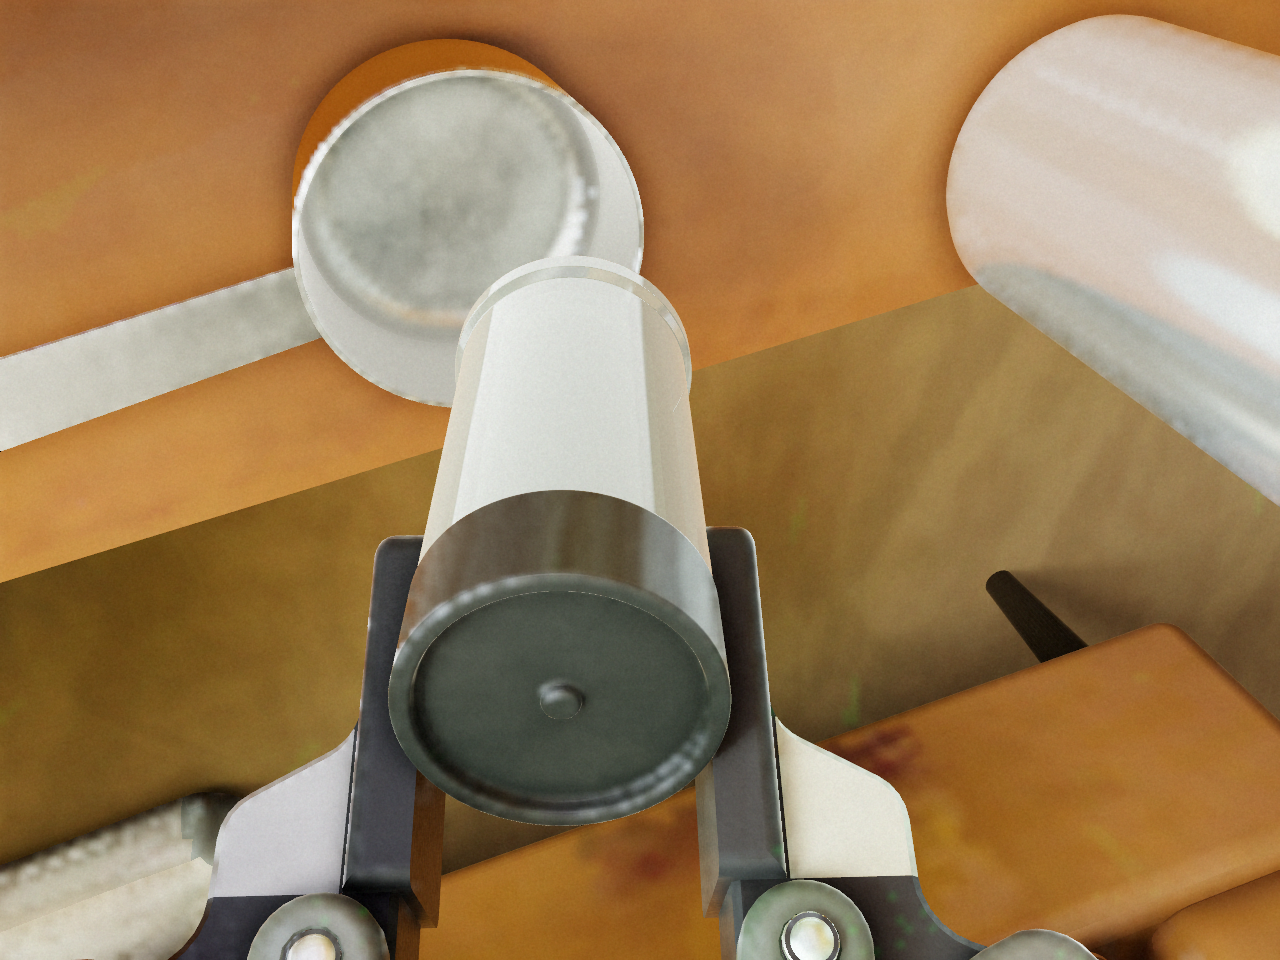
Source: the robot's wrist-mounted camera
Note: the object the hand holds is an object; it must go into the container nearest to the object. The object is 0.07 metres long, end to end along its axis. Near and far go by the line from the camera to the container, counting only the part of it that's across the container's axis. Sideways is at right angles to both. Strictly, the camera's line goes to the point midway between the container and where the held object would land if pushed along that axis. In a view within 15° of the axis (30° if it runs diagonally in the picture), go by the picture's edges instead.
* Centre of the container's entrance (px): [475, 251]
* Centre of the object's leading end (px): [574, 363]
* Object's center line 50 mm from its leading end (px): [565, 578]
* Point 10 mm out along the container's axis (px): [485, 275]
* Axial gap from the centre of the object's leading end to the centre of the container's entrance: 25.5 mm
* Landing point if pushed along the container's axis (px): [538, 295]
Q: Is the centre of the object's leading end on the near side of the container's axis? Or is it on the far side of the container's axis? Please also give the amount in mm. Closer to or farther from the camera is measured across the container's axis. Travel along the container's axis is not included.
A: Far side, 11.3 mm
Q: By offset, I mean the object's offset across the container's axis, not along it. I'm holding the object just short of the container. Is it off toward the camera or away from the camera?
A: It's off away from the camera.
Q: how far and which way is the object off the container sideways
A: 5.8 mm right
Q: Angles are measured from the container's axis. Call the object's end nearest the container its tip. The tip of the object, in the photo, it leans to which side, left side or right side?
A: right
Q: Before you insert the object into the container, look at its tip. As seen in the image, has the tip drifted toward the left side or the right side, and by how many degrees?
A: The right side, 14 degrees
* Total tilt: 14°
